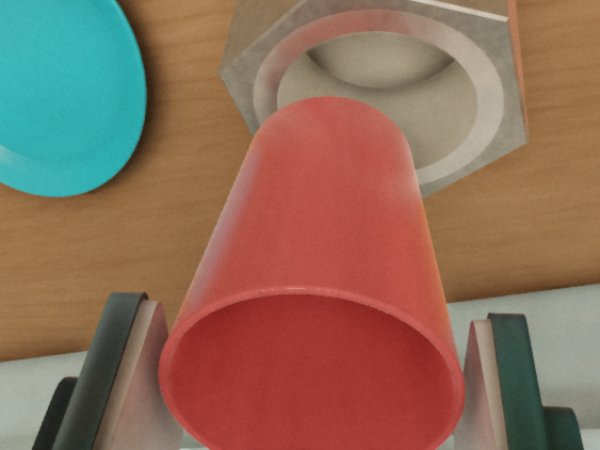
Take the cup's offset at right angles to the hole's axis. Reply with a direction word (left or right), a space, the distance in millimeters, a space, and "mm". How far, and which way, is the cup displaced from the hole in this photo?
left 7.6 mm
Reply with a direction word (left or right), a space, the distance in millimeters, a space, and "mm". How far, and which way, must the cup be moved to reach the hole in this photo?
right 7.6 mm
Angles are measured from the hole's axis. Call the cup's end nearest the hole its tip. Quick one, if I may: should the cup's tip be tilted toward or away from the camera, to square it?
Toward
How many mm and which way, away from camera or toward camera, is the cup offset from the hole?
6.4 mm away from the camera.
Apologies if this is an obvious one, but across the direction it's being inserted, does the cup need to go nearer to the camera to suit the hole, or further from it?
nearer
